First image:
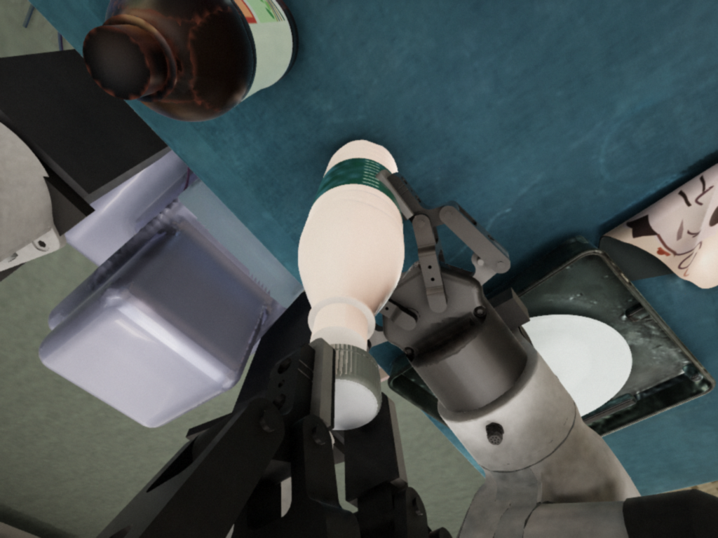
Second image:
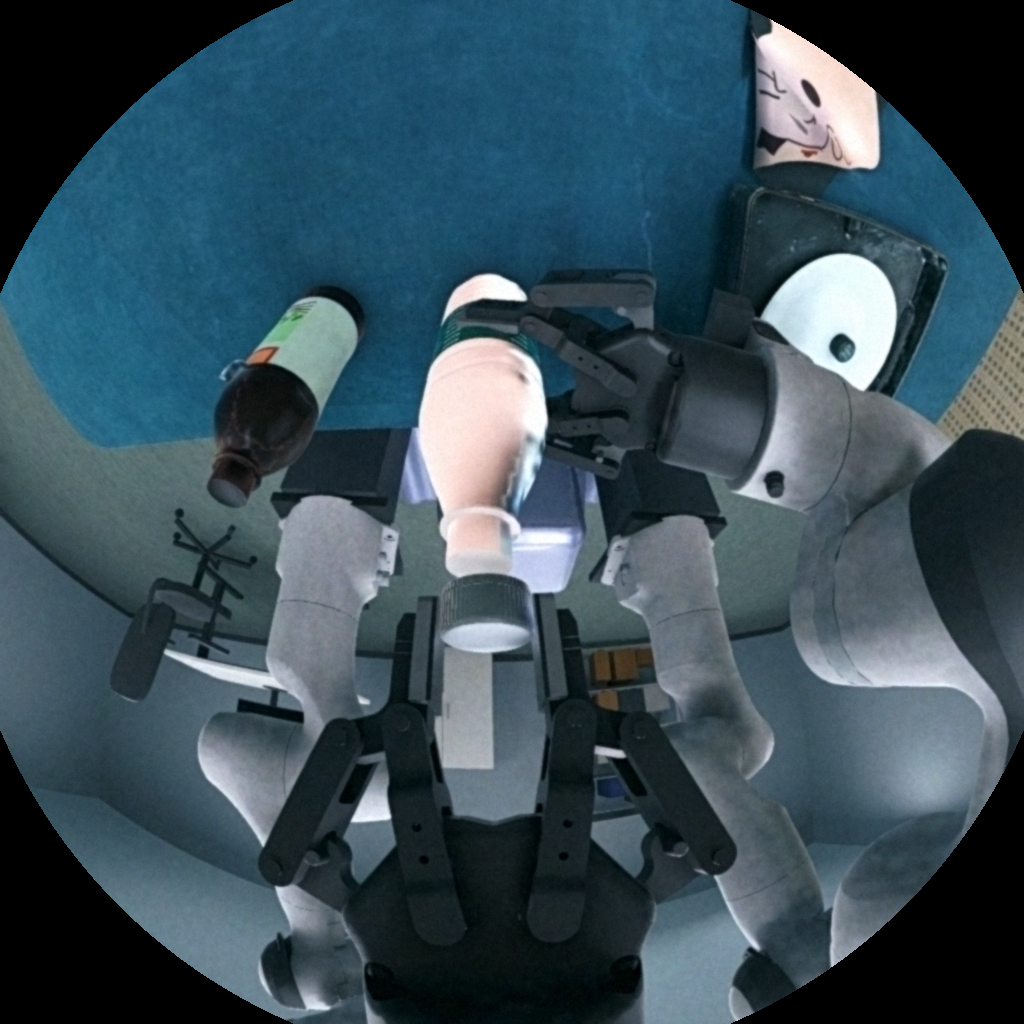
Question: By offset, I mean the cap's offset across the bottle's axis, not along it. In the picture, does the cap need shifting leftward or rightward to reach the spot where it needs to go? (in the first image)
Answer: It needs shifting leftward.
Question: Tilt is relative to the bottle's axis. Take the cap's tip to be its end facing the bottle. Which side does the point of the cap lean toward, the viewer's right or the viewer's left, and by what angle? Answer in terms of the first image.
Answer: The viewer's left, 3°
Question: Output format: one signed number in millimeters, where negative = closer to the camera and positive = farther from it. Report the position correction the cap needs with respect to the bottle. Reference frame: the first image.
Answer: -2
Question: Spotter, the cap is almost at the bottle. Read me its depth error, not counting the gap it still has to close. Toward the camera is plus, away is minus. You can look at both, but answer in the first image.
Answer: -2 mm
